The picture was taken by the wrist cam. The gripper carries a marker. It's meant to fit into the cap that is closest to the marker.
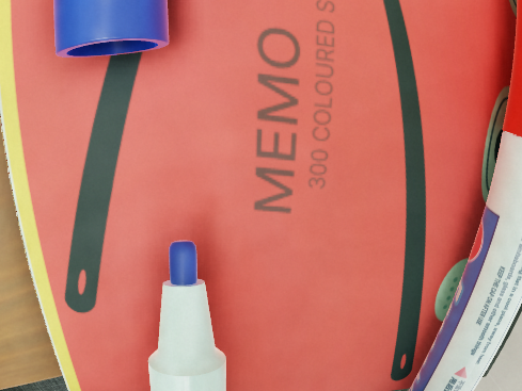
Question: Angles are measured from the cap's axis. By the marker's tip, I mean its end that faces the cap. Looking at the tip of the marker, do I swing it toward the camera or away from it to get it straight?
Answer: Toward
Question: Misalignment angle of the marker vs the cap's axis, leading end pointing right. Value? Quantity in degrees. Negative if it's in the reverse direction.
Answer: +2
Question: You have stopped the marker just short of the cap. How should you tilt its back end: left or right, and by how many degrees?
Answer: Right, 2°
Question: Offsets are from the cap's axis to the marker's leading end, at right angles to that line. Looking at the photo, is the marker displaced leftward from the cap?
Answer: No
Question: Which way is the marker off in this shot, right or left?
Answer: It's off to the right.
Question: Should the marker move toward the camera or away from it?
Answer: away
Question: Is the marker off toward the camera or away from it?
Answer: toward
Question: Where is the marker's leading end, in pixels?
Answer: (182, 240)
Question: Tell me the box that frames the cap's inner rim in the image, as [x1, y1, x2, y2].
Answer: [66, 40, 157, 56]
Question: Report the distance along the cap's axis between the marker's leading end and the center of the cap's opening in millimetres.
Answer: 27.6 mm
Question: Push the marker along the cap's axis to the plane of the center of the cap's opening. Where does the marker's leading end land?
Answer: (175, 38)
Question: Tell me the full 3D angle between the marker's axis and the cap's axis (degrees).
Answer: 18
